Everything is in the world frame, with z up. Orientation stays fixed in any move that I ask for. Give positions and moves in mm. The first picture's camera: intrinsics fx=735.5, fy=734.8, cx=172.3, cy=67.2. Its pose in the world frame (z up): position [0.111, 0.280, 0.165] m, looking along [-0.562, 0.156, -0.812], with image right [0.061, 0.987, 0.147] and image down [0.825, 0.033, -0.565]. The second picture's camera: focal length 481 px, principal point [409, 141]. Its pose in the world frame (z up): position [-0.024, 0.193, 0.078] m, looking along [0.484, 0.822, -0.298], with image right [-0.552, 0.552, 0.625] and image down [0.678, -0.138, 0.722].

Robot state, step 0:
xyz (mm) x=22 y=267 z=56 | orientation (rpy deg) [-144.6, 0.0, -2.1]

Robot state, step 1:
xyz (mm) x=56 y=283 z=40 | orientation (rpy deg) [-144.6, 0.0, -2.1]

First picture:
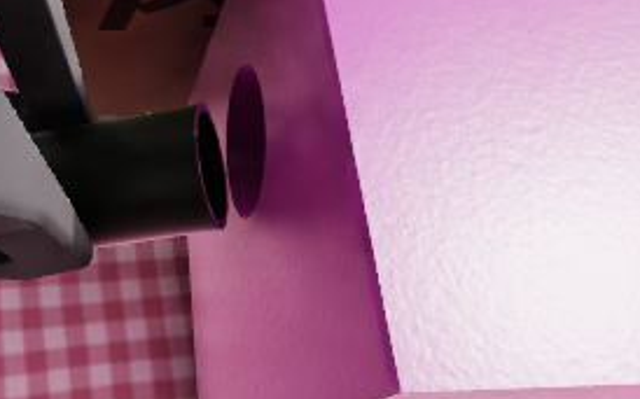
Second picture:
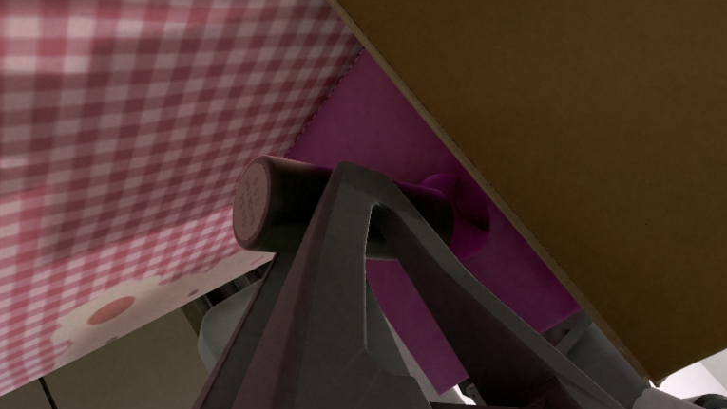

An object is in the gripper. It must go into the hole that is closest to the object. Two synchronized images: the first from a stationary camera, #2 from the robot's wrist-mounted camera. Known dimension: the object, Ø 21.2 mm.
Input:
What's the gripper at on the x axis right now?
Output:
56
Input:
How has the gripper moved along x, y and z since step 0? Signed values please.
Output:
x=34 y=16 z=-16
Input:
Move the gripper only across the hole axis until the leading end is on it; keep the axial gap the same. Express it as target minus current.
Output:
x=-4 y=0 z=2
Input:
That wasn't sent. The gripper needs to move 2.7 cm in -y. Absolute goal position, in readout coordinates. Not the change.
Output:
x=56 y=256 z=40
